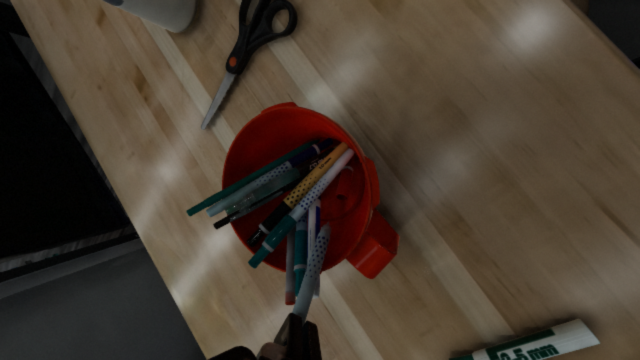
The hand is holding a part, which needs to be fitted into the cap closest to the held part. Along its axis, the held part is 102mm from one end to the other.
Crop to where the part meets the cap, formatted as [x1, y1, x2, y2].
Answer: [270, 170, 370, 270]
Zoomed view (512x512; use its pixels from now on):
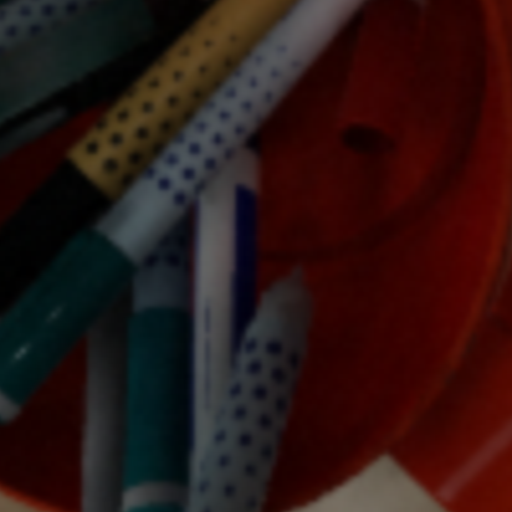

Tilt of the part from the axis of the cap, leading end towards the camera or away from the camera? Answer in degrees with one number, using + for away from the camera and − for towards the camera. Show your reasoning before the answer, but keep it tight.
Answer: If it were straight, the part would be seen about 64° from end-on
It's seen about 53° from end-on
Its rear end leans 64 - 53 = 11° towards the camera, so its leading end points away from the camera
=> +11

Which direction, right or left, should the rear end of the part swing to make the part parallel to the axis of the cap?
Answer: Right

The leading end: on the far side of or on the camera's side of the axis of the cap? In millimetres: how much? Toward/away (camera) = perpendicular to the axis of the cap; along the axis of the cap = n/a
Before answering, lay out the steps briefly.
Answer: Leading end at (300, 264), cap at (367, 141)
Gap along the axis ≈ 26.1 mm
Pushed straight in, it lands at (331, 135)
Its miss has a component of 2.5 px away from the camera
Scale that way ≈ 2.98 px/mm
Offset = 2.5 / 2.98 = 0.8 mm
=> Far side, 0.8 mm

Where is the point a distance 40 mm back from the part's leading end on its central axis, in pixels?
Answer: (232, 479)

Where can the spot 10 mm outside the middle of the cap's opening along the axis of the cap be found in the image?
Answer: (357, 189)

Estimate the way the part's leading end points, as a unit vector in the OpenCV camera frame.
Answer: [0.27, -0.64, 0.72]
